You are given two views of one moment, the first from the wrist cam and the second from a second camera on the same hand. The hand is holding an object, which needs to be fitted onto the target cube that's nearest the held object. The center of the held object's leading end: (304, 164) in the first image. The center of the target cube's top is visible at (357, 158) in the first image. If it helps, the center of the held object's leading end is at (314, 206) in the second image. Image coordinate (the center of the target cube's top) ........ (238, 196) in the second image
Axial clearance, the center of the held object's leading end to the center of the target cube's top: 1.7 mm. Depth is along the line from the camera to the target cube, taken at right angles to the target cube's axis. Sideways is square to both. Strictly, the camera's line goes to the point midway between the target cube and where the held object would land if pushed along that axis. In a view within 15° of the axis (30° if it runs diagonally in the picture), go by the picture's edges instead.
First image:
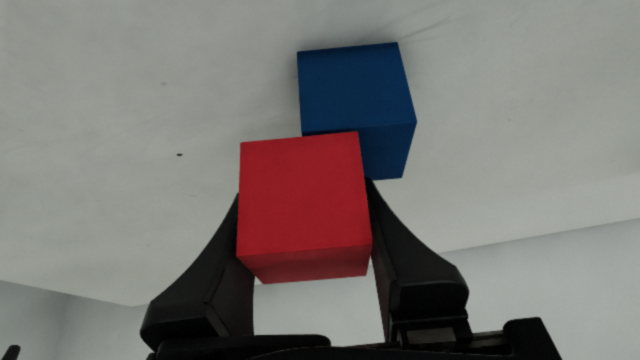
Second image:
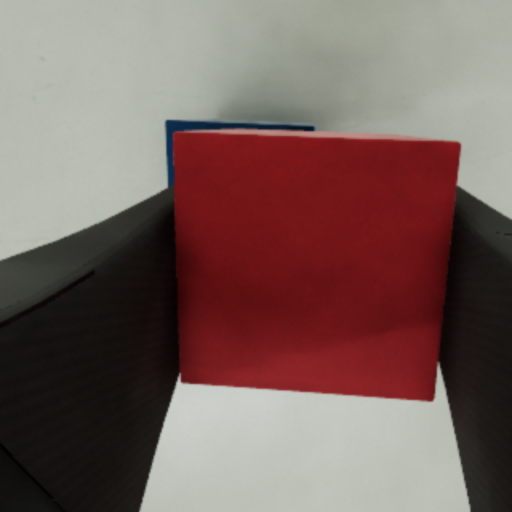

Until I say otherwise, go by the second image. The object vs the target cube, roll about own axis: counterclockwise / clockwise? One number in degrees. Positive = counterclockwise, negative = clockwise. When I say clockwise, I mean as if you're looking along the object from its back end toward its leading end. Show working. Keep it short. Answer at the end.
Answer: Across its leading end, its midline runs from (239, 203) to (389, 210)
Matched to the target cube, that would run from (239, 203) to (389, 210)
So it's rolled about 0°
So: 0
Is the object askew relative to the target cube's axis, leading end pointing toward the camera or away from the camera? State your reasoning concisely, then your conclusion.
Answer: If it were straight, the object would be seen about 16° from end-on
It's seen about 14° from end-on
Its back end leans 16 - 14 = 2° toward the camera, so its leading end points away from the camera
So: away
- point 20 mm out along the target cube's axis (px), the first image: (362, 195)
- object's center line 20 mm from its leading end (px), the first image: (306, 202)
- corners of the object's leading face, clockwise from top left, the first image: (239, 141), (357, 130), (355, 183), (262, 191)
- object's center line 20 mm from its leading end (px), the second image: (312, 224)
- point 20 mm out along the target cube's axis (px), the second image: (220, 214)
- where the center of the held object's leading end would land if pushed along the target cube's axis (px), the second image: (314, 205)
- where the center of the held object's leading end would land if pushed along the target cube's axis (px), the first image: (304, 161)
